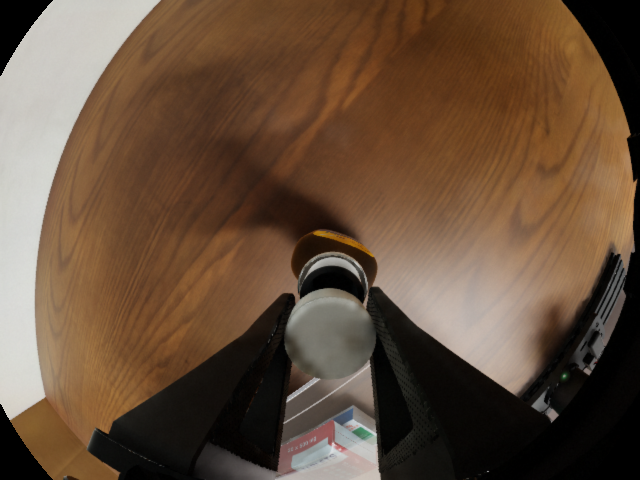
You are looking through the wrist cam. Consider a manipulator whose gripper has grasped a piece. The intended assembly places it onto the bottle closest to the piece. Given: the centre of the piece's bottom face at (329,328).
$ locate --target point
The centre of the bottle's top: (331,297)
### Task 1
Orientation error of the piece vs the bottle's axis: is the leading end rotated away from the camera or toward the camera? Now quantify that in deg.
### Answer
8.2° away
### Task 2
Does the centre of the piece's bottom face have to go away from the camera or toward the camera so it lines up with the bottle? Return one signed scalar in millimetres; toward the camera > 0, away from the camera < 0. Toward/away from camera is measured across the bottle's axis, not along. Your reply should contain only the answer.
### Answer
11
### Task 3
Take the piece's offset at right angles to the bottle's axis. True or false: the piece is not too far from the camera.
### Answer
False
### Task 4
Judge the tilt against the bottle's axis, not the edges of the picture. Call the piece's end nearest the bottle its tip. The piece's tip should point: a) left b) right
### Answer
b
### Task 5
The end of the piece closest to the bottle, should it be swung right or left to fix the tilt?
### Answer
It should be swung right.
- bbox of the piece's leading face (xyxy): [288, 288, 369, 364]
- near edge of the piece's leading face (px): (332,288)
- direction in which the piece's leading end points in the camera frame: [0.01, 0.04, 1.00]
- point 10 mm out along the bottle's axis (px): (330,307)
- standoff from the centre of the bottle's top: 5 mm
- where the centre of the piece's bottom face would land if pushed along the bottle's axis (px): (329,322)
